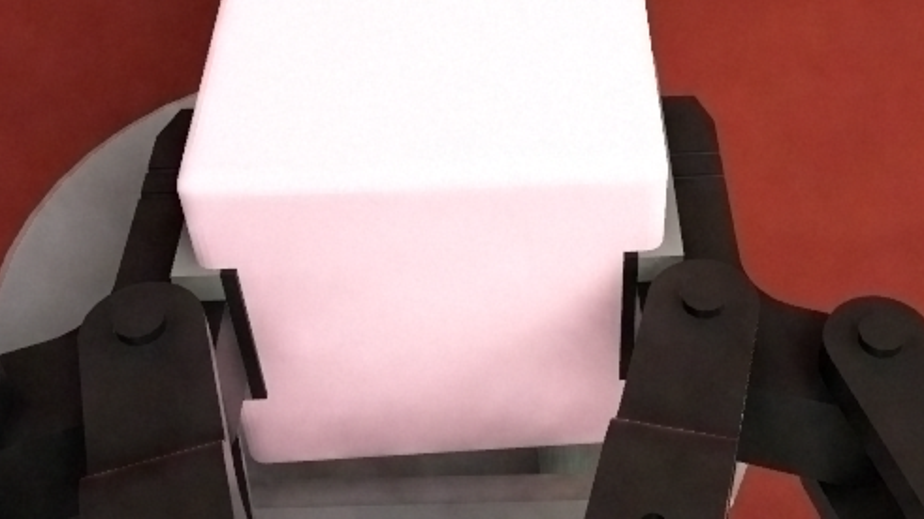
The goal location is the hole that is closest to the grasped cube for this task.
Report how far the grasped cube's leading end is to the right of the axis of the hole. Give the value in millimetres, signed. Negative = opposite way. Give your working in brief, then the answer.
Leading end at (458, 305), hole at (403, 319)
Gap along the axis ≈ 9.7 mm
Pushed straight in, it lands at (447, 346)
Its miss has a component of 49.7 px to the right
Scale that way ≈ 6.99 px/mm
Offset = 49.7 / 6.99 = 7.1 mm
Answer: 7.1
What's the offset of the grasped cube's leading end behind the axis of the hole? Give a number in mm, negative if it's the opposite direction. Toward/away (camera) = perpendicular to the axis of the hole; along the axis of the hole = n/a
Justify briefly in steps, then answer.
Leading end at (458, 305), hole at (403, 319)
Gap along the axis ≈ 9.7 mm
Pushed straight in, it lands at (447, 346)
Its miss has a component of 16.9 px toward the viewer
Scale that way ≈ 5.64 px/mm
Offset = 16.9 / 5.64 = 3.0 mm
Answer: -3.0
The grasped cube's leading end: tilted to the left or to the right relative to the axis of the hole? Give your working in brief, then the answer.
Leading end at (458, 305)
50 mm back along its center line: (434, 24)
If it were straight, that would be at (527, 44)
The difference has a component of 95.1 px to the left
At about 8.79 px/mm, that's 95.1 / 8.79 = 10.8 mm
Its rear end leans asin(10.8 / 50) = 12° that way, so its leading end points to the right
Answer: right
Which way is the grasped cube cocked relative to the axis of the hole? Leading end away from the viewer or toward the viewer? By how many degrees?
1 deg toward
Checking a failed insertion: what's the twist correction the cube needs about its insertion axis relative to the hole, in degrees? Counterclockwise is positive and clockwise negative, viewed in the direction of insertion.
4°
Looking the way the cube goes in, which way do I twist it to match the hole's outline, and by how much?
Counterclockwise, 4°
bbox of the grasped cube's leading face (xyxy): [250, 175, 650, 470]
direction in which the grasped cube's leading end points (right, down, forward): [-0.07, 0.75, 0.66]
